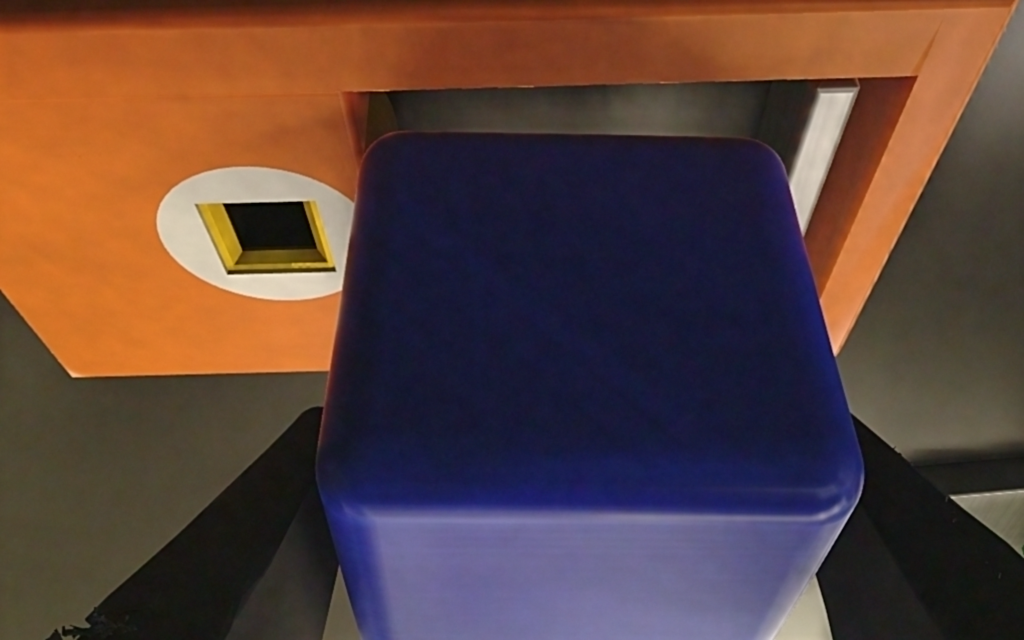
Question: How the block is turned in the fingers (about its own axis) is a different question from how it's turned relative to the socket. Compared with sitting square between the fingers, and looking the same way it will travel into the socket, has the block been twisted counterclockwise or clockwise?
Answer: clockwise
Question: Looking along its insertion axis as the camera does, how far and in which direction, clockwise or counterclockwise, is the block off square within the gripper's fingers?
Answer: It's 3° clockwise off square in the fingers.
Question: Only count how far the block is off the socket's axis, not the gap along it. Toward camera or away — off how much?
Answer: 2.5 mm toward the camera.
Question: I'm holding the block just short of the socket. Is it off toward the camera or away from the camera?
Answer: It's off toward the camera.
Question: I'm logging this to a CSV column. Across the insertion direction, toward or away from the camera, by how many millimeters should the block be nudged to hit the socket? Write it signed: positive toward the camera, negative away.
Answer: -2.5
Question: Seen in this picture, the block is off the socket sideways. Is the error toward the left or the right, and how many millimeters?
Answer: Toward the left, 5.8 mm
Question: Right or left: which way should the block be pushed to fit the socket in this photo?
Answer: It should be pushed to the right.
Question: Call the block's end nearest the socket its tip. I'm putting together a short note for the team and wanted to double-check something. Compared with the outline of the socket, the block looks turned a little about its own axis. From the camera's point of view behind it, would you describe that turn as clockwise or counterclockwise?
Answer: Clockwise
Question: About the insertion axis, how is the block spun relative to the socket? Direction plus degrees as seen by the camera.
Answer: CW 3°
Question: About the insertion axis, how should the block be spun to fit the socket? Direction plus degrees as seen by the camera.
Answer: CCW 3°
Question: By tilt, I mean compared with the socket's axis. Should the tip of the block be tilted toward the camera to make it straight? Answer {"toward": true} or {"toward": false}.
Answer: {"toward": true}
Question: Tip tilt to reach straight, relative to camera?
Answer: 6° toward the camera.
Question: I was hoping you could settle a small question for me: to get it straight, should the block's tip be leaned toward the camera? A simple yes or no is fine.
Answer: Yes
